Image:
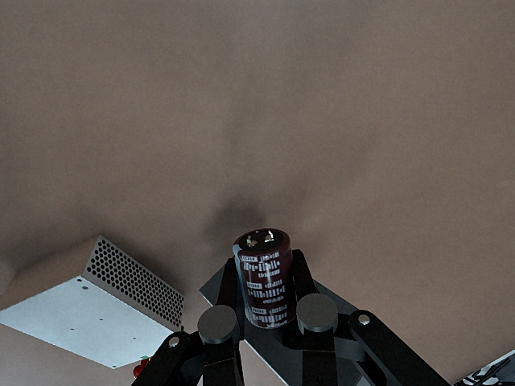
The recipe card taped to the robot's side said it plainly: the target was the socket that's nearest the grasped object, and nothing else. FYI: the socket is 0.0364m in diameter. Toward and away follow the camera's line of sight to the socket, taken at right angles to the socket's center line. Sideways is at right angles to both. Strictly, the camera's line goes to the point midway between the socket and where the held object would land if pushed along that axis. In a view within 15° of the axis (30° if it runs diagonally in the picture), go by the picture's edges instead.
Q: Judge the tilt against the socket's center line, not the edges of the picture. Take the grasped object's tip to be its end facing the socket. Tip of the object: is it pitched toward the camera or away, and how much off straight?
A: Toward, 18°
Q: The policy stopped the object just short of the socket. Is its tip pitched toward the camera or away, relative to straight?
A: Its tip is pitched toward the camera.
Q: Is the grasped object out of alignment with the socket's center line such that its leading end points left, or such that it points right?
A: left
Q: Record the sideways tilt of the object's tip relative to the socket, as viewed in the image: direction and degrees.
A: Left, 17°
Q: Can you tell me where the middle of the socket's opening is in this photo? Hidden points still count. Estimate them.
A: (298, 319)
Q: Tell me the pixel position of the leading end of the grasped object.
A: (272, 309)
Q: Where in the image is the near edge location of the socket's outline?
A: (314, 345)
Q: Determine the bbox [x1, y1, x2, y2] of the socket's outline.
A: [271, 292, 327, 349]
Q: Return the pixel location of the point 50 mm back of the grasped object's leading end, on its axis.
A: (259, 233)
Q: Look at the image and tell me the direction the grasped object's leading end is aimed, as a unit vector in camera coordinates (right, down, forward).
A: [0.15, 0.94, 0.30]
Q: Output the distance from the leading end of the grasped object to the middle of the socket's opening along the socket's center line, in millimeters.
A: 20.7 mm
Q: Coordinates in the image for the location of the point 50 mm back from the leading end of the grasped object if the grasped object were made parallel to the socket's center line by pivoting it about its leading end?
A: (242, 261)
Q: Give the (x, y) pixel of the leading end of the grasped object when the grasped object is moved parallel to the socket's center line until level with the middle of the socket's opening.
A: (281, 324)
